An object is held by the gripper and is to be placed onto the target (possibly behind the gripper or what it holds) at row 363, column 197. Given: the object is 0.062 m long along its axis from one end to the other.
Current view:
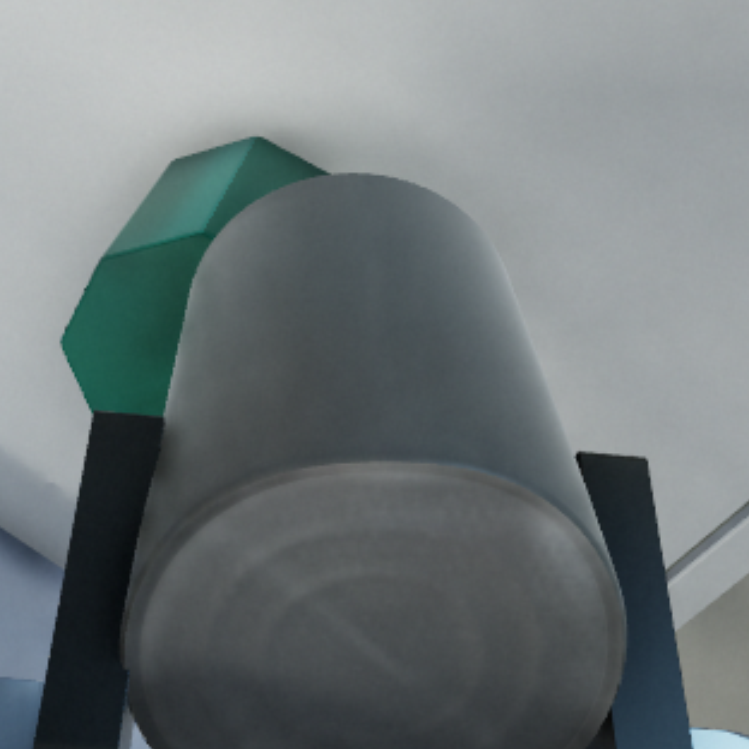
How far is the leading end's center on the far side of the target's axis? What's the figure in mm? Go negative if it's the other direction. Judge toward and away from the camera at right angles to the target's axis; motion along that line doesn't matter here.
-16.9
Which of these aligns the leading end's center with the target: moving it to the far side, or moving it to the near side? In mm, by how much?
far side, 16.9 mm
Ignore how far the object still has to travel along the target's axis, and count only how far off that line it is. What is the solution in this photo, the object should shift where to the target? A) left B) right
A
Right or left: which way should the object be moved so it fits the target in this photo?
left
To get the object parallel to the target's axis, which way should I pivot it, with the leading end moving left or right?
right
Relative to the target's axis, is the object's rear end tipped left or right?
right
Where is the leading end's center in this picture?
(350, 321)
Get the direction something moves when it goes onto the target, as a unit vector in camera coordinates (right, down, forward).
[0.15, -0.42, 0.90]
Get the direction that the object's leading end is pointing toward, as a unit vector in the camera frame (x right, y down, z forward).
[0.00, -0.43, 0.90]
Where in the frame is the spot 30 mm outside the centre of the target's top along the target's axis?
(139, 488)
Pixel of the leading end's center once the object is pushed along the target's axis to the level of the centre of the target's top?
(353, 307)
